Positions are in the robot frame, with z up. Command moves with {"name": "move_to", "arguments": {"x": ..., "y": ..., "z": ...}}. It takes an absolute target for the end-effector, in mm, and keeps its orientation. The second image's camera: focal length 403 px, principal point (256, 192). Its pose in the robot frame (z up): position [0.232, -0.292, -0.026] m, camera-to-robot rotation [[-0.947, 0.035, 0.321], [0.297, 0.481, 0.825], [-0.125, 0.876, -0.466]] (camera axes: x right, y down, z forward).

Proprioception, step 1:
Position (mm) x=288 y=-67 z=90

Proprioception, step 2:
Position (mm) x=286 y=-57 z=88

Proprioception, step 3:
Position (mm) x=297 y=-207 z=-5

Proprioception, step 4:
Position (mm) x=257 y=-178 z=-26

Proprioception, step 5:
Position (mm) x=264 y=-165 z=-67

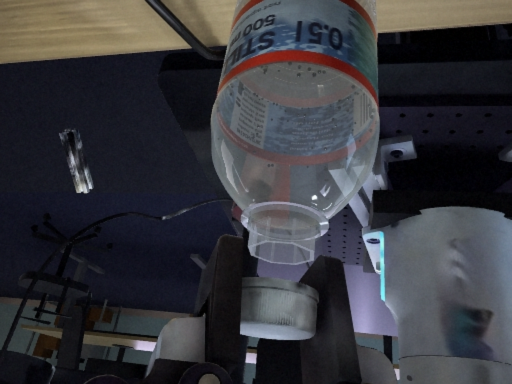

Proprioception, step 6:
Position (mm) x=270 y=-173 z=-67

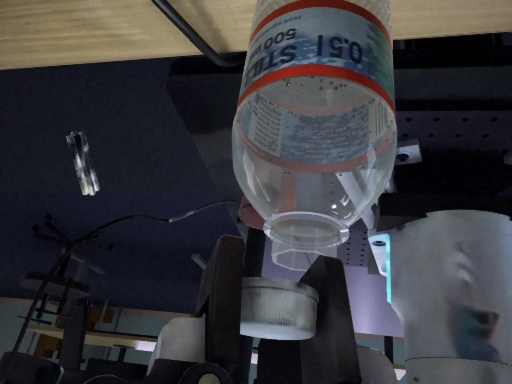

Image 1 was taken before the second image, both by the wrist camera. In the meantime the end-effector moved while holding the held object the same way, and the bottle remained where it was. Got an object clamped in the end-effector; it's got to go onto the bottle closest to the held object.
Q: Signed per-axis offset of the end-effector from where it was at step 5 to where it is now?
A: x=6 y=-8 z=0
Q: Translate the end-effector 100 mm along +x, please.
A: {"name": "move_to", "arguments": {"x": 370, "y": -173, "z": -67}}
